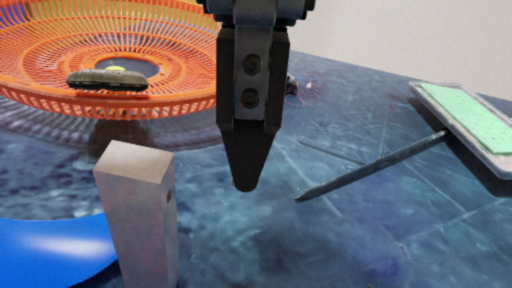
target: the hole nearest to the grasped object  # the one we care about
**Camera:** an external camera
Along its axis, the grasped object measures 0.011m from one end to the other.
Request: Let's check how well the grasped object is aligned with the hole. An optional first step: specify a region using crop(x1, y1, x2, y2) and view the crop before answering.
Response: crop(110, 80, 270, 240)
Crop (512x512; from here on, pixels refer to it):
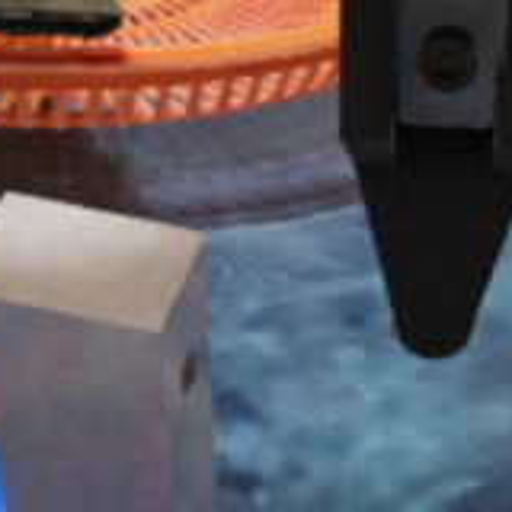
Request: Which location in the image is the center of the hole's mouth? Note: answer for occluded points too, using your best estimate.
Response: (190, 366)
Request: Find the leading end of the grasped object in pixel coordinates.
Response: (386, 316)
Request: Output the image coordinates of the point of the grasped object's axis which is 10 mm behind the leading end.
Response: (468, 335)
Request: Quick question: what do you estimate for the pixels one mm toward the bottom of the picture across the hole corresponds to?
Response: 8.5
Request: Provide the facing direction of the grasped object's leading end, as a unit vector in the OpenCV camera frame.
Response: [-0.97, -0.23, 0.02]
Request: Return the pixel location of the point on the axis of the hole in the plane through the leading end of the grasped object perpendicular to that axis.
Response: (369, 403)
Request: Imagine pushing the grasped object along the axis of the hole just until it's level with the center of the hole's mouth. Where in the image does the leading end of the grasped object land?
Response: (208, 279)
